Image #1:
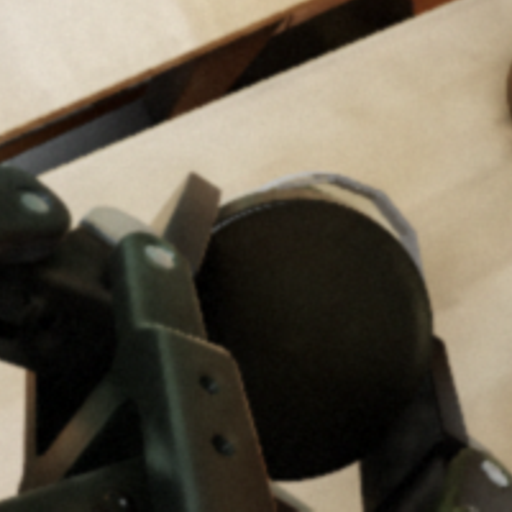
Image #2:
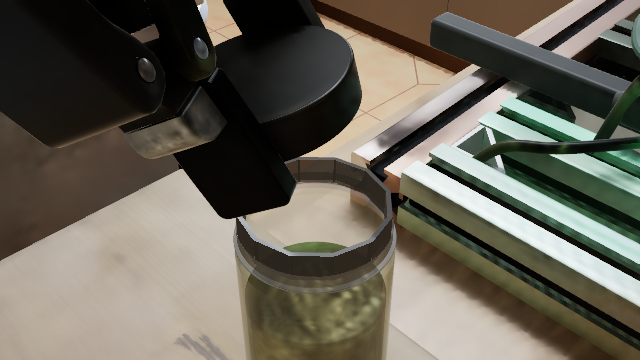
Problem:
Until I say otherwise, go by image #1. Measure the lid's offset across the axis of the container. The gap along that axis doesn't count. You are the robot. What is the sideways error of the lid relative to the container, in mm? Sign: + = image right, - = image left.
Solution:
-14 mm

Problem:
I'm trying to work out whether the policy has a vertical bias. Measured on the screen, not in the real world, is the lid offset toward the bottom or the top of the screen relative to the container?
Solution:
Bottom

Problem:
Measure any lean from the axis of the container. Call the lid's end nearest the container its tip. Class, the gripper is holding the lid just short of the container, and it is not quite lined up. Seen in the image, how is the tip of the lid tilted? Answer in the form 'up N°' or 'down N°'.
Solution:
up 12°

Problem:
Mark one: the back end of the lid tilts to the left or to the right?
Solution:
left

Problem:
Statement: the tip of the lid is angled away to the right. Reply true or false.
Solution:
true
